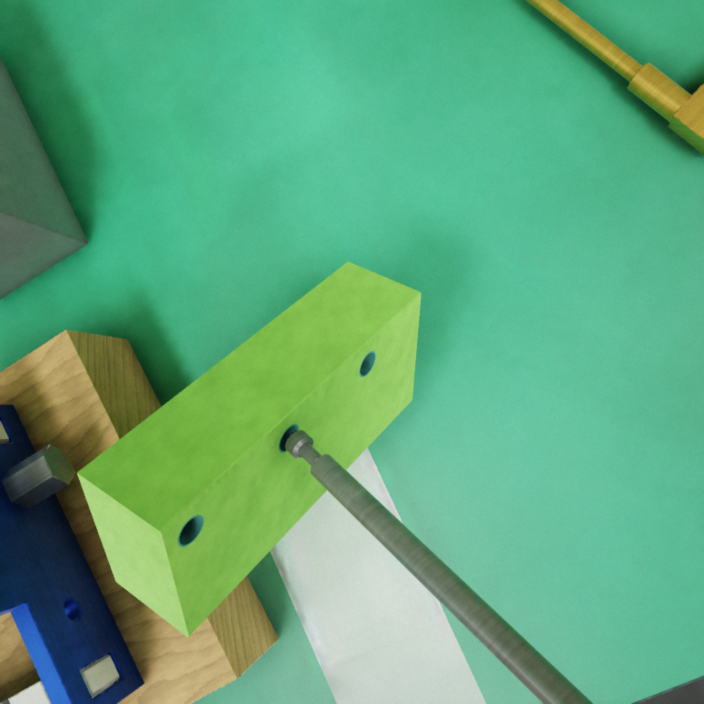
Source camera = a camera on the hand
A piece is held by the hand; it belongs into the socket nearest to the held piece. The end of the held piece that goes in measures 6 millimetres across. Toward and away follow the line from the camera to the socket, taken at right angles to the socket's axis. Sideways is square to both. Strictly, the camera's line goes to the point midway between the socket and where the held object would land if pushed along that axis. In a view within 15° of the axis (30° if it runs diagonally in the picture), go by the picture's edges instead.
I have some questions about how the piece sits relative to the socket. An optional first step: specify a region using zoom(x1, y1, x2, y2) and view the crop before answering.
zoom(260, 370, 440, 550)
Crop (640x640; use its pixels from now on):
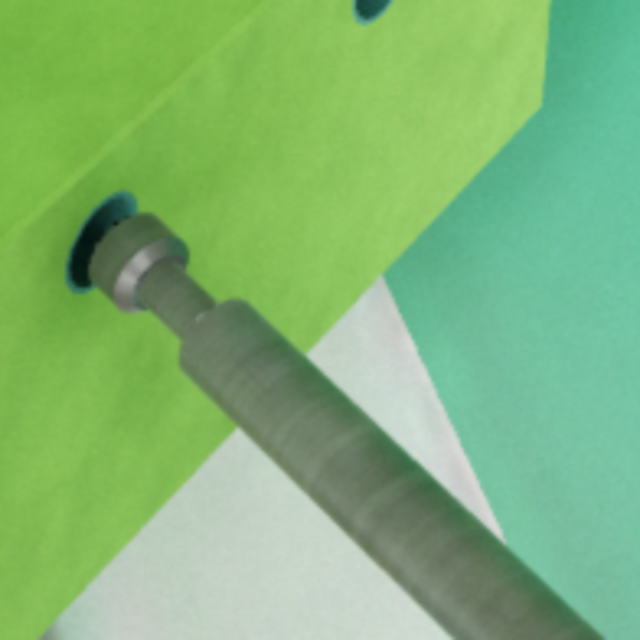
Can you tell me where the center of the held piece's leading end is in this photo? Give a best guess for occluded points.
(119, 244)
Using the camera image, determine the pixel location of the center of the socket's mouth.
(102, 242)
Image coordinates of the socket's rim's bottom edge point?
(76, 286)
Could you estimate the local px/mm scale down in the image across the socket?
15.4
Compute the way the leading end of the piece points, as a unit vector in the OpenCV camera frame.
[-0.64, -0.51, 0.58]
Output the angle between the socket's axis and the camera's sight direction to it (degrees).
63 degrees
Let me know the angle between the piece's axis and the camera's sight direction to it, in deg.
56 degrees
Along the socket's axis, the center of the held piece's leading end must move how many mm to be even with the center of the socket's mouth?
2.0 mm
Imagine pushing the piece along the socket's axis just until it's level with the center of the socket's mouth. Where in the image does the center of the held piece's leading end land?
(95, 230)
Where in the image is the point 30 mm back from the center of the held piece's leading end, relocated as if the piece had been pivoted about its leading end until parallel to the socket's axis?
(506, 464)
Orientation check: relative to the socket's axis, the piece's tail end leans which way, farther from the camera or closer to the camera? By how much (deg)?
Closer, 8 degrees
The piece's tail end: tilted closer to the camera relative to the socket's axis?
Yes
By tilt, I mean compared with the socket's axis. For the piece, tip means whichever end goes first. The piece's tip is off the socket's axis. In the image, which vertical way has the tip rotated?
Up
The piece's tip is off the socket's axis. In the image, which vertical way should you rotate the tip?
Down
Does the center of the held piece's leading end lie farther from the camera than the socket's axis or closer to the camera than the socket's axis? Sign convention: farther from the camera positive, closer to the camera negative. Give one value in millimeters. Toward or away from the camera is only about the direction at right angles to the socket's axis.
-1.7
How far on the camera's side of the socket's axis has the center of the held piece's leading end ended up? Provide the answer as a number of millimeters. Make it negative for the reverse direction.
1.7
